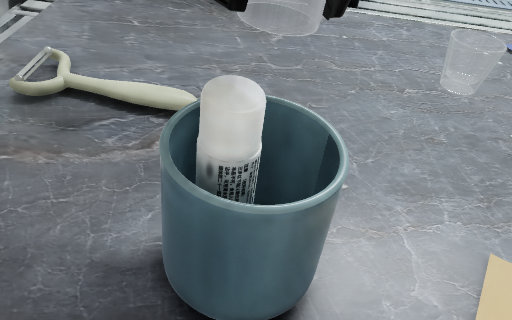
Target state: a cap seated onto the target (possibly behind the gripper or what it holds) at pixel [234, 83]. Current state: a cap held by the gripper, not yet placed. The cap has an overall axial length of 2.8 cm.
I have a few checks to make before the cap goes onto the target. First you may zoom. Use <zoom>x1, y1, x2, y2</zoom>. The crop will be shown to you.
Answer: <zoom>160, 0, 350, 190</zoom>
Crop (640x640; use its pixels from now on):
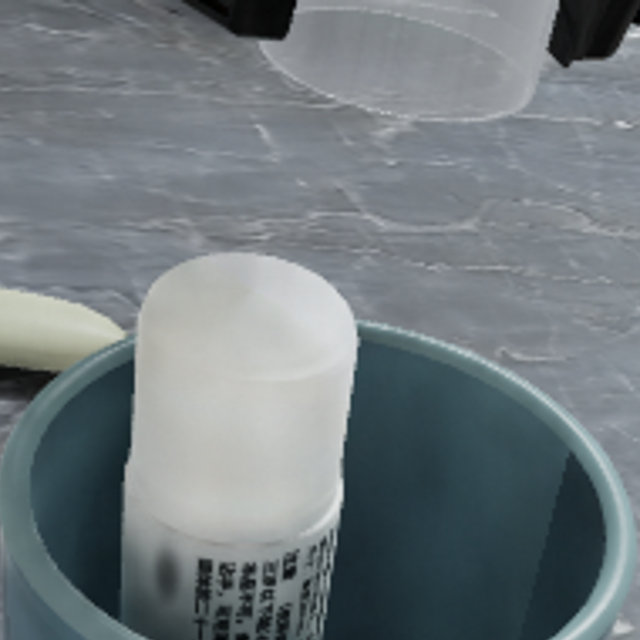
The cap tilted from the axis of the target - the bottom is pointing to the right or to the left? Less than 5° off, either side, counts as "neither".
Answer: neither
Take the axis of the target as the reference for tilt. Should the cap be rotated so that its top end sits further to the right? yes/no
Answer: no
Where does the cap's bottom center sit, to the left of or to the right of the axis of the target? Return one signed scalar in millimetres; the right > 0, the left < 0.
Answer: 11.6
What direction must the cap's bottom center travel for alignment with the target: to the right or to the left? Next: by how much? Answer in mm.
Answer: Left, 11.6 mm
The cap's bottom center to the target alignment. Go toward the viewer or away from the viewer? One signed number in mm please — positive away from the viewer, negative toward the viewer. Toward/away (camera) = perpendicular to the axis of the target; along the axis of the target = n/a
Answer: 4.6
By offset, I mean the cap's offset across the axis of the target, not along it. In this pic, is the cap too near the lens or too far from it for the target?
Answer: Too near
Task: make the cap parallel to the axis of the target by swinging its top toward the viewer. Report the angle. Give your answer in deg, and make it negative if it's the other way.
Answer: 1
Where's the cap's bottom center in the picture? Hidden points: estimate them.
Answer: (396, 61)
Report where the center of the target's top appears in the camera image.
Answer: (249, 281)
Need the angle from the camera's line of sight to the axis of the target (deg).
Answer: 60°
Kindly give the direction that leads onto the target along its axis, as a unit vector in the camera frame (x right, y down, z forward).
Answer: [-0.11, 0.76, 0.64]
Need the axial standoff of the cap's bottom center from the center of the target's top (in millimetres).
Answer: 27.0 mm
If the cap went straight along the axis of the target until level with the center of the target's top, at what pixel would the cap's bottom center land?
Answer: (358, 318)
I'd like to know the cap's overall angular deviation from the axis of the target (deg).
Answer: 4°
